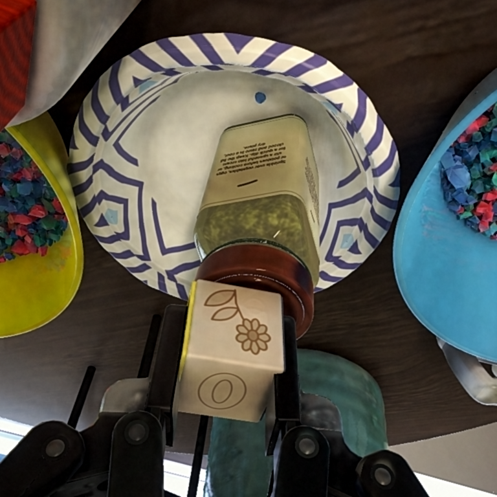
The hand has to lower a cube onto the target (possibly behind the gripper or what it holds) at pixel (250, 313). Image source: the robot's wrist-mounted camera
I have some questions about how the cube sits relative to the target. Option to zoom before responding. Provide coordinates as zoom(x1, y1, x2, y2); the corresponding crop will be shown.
zoom(40, 160, 330, 450)
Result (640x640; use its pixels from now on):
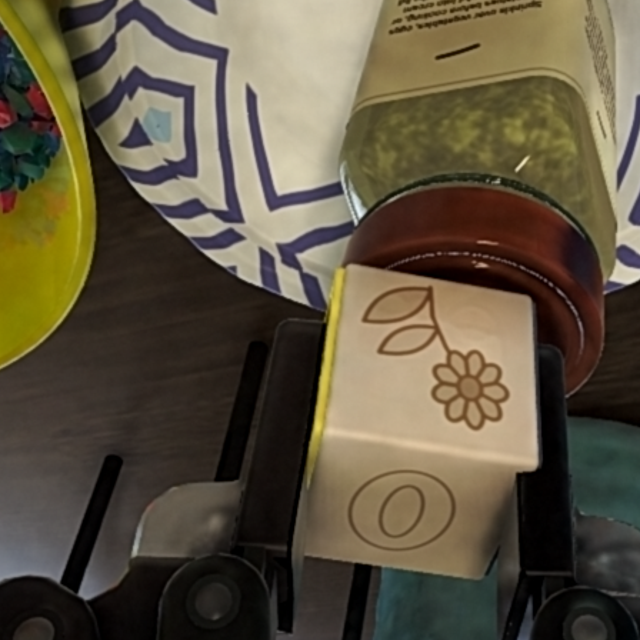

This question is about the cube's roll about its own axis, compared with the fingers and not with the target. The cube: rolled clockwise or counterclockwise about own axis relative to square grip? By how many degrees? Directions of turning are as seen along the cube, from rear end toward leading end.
clockwise, 7°

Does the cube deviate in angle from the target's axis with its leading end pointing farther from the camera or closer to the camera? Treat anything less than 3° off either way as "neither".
neither

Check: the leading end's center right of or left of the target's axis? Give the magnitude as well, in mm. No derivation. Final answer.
left, 7.3 mm

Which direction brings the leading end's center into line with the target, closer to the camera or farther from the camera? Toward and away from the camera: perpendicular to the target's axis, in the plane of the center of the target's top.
farther

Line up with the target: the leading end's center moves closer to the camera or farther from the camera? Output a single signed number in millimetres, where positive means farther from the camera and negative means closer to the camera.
2.8

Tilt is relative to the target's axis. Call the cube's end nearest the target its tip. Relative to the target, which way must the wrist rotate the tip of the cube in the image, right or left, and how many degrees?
Right, 4 degrees

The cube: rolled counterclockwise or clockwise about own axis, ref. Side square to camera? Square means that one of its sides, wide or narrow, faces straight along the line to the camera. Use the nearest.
clockwise
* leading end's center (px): [417, 342]
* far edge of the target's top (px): [451, 420]
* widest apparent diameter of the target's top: 276 px
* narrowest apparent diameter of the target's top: 179 px
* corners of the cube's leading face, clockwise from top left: [338, 258], [536, 293], [485, 415], [308, 386]
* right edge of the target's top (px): [601, 357]
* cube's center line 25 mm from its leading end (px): [408, 480]
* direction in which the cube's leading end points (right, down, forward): [0.02, -0.66, 0.75]
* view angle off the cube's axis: 49°

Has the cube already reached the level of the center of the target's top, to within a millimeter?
no
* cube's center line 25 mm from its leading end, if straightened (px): [395, 481]
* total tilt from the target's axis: 4°
